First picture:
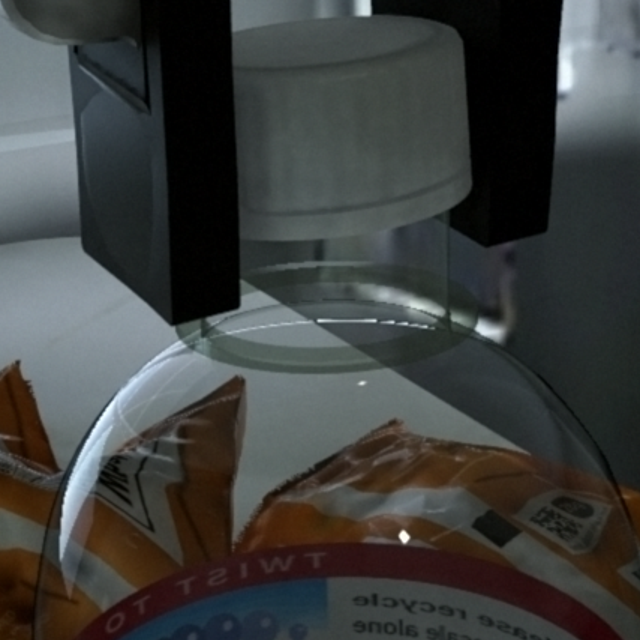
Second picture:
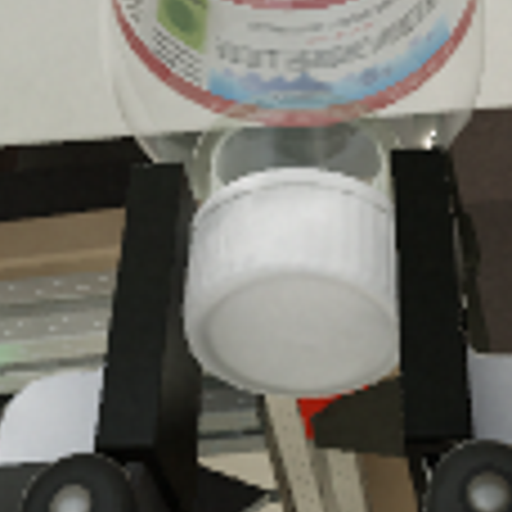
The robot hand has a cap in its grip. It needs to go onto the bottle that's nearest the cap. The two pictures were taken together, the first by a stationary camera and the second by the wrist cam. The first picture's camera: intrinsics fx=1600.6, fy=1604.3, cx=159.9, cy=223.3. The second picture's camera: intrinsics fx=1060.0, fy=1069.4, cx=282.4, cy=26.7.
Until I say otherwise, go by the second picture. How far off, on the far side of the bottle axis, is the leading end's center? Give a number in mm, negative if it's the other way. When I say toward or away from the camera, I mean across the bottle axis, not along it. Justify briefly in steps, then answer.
The second picture: leading end at (299, 242), bottle at (298, 176)
The first picture: leading end at (321, 193), bottle at (324, 303)
Let g be the gap along the axis, d the offset away from the second picture's camera, and s the offset to the right in the second picture
s ≈ -0.1 mm
In the second picture it looks 8.6 mm out along the axis: 0.73 g + 0.69 d = 8.6
In the first picture it looks 10.6 mm out along the axis: 0.94 g - 0.3 d + 0.13 s = 10.6
Solving: g = 11.4 mm, d = 0.4 mm
=> 0.4
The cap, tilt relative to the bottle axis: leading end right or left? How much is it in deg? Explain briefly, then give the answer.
Leading end at (299, 242)
10 mm back along its center line: (297, 306)
If it were straight, that would be at (300, 306)
The difference has a component of 3.6 px left
At about 8.06 px/mm, that's 3.6 / 8.06 = 0.4 mm
Its back end leans asin(0.4 / 10) = 2° that way, so its leading end points right
=> Right, 2 degrees
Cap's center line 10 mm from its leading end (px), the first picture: (313, 91)
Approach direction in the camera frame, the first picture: [0.06, 0.96, 0.28]
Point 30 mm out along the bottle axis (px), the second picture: (302, 365)
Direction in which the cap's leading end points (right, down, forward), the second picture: [0.04, -0.63, 0.77]
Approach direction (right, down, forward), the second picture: [-0.01, -0.63, 0.78]
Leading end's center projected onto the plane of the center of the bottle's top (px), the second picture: (297, 178)
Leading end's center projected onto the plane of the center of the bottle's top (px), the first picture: (325, 305)
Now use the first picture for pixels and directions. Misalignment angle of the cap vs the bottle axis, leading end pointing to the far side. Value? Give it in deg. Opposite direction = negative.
1
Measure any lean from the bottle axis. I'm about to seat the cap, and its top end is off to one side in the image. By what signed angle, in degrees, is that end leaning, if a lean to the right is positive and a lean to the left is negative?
-2°
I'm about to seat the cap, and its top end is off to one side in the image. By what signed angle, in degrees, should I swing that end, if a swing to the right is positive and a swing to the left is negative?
2°
